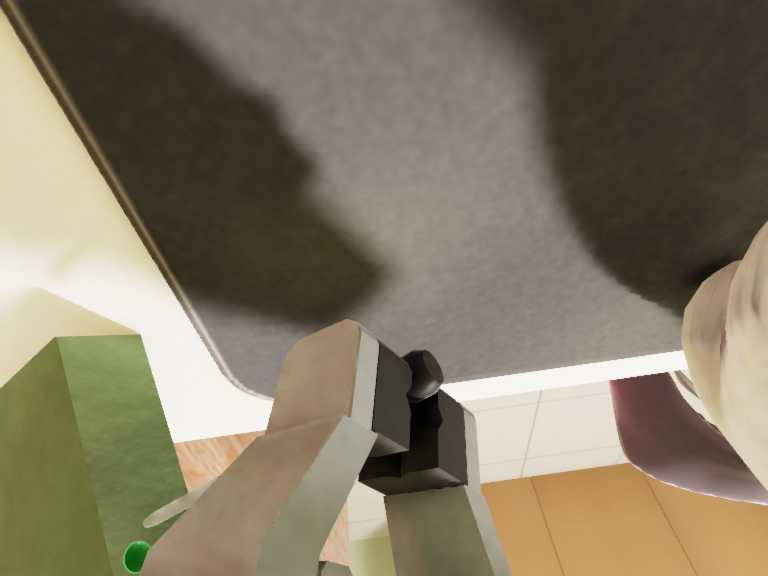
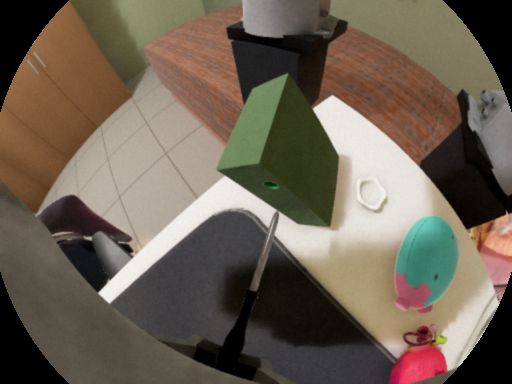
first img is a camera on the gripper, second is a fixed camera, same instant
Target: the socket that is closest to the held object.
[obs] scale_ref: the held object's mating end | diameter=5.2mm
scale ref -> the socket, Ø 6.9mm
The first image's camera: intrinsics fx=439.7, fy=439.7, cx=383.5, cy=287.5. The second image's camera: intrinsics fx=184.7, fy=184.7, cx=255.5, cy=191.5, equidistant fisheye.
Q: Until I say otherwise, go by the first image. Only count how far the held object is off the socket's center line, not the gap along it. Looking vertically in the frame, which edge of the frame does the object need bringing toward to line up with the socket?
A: The bottom edge

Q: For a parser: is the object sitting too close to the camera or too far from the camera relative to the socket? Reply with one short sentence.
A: It is too close to the camera.

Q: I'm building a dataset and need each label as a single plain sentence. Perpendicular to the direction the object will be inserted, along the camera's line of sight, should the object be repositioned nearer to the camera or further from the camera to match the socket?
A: It should be repositioned further from the camera.

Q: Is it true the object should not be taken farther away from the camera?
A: No

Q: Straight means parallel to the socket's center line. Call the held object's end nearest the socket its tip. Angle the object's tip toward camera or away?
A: away
